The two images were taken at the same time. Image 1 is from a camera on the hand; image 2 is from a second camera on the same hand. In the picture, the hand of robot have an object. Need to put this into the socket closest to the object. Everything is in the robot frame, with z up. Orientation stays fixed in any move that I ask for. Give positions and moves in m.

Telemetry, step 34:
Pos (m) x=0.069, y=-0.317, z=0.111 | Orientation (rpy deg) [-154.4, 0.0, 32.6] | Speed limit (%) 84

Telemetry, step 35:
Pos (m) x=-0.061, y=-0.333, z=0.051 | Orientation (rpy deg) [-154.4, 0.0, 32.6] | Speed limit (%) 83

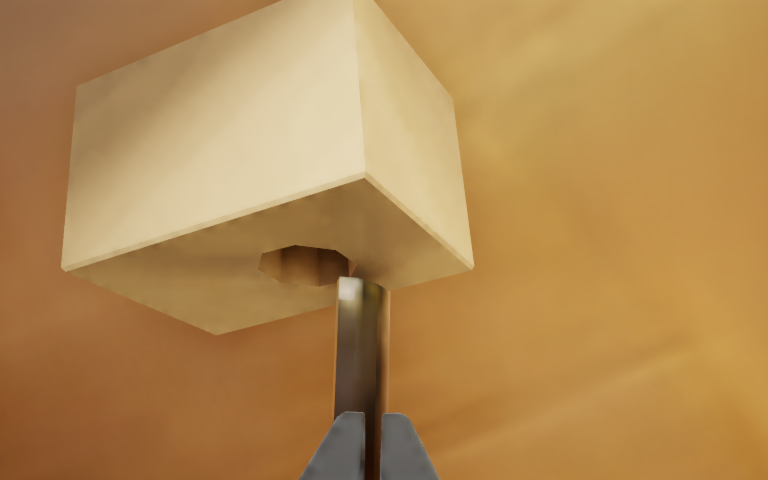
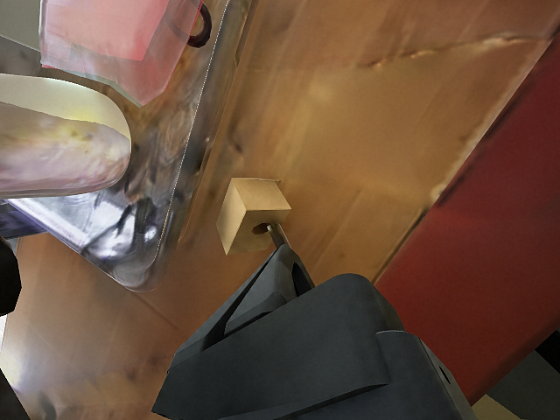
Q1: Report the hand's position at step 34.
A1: x=0.069, y=-0.317, z=0.111
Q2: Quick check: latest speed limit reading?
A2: 83%
